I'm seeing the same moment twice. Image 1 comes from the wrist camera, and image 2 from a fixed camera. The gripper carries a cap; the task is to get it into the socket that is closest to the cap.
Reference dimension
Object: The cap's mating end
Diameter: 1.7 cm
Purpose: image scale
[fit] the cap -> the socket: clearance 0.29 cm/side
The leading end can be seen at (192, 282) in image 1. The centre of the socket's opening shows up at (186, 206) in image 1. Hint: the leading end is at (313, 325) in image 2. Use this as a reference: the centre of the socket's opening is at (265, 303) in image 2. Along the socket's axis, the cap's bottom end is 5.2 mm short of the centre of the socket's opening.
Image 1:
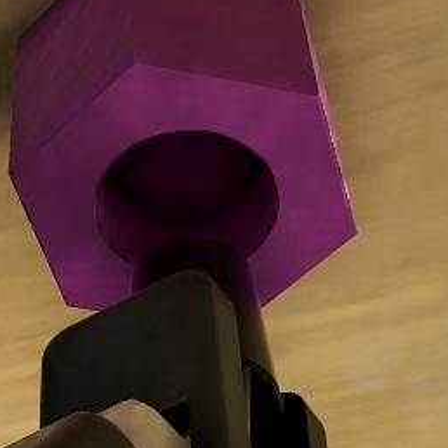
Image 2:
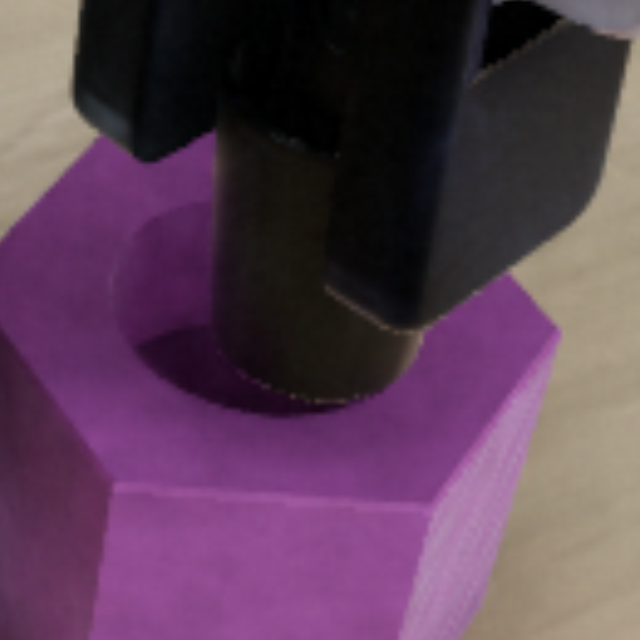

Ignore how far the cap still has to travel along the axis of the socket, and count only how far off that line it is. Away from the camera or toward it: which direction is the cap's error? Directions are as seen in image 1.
Away from the camera.
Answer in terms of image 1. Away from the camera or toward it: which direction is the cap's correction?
Toward the camera.
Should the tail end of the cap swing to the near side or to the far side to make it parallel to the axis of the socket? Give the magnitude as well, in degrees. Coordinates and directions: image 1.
0°
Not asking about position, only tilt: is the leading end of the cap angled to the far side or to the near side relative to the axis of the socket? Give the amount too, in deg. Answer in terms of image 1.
0°
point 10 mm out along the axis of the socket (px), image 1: (191, 258)
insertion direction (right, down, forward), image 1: [-0.04, -0.63, 0.77]
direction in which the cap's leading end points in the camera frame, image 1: [-0.03, -0.64, 0.77]
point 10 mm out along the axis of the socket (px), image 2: (285, 199)
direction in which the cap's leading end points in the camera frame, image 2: [-0.15, 0.64, 0.76]
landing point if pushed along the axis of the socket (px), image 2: (302, 378)
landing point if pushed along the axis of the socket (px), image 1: (190, 256)
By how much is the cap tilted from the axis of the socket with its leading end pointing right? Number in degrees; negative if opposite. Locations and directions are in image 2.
1
